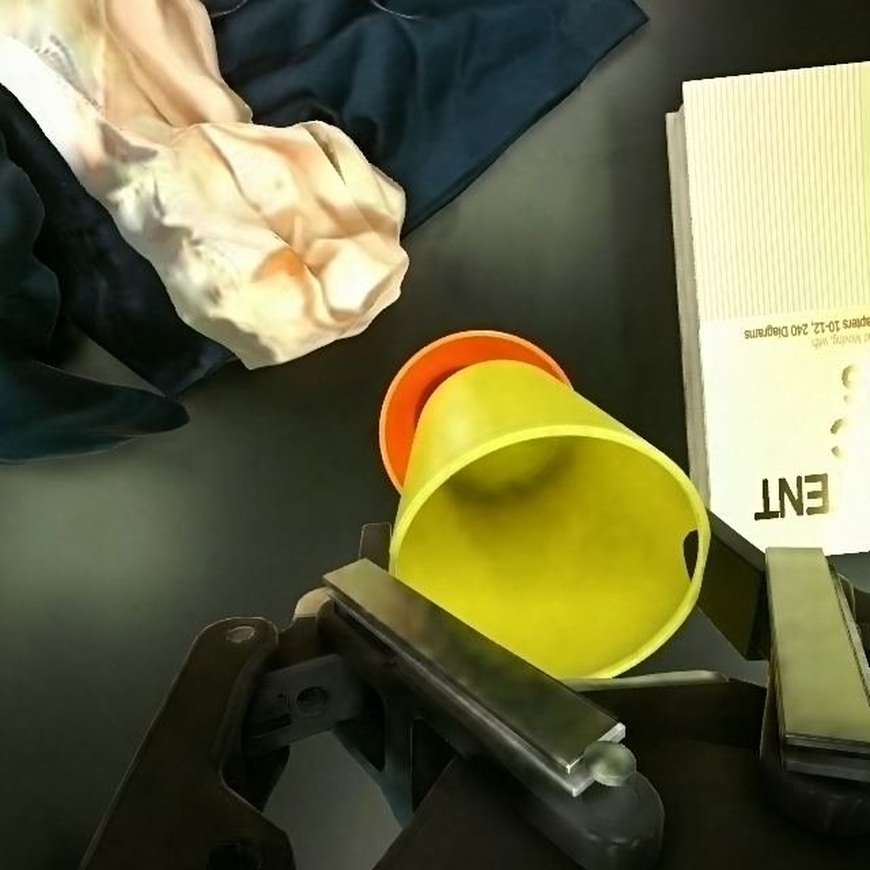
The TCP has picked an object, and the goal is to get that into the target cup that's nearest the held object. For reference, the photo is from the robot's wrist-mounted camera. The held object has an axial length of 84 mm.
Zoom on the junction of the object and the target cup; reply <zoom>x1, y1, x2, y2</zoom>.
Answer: <zoom>230, 270, 620, 660</zoom>
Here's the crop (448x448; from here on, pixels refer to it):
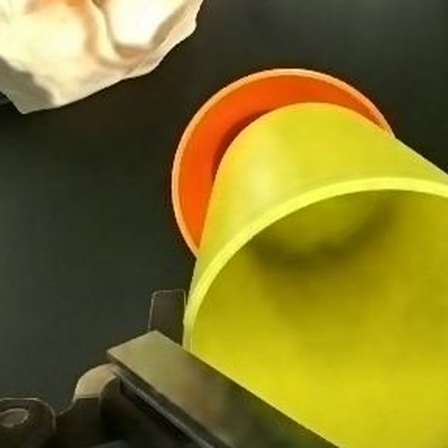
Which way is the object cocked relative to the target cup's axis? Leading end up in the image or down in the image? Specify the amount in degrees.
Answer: 20.1° up
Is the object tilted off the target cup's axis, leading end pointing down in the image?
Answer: No
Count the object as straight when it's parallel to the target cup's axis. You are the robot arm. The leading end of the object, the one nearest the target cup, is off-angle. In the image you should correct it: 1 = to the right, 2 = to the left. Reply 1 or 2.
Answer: 1
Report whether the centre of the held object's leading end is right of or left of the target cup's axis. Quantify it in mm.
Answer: 4.2 mm right
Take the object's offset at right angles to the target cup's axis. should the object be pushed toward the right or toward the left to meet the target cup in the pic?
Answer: toward the left
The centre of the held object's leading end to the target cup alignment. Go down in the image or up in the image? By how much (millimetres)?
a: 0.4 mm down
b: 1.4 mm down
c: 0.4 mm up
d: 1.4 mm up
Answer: b
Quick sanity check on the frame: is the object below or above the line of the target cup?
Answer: Above
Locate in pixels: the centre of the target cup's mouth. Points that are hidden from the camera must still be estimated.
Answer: x=288, y=186
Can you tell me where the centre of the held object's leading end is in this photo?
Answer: x=304, y=185
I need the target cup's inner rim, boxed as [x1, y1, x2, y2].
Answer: [178, 74, 399, 295]
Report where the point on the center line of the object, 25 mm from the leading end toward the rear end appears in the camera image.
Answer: x=318, y=221
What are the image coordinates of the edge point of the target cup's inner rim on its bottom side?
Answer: x=287, y=296
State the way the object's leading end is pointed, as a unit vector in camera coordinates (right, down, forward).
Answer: [-0.07, -0.41, 0.91]
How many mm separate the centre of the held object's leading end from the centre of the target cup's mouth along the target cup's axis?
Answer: Unclear when looking along the axis: about 0 to 22 mm. A look from the side would help.
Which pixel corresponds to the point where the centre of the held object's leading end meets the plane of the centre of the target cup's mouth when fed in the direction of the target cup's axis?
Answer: x=301, y=182
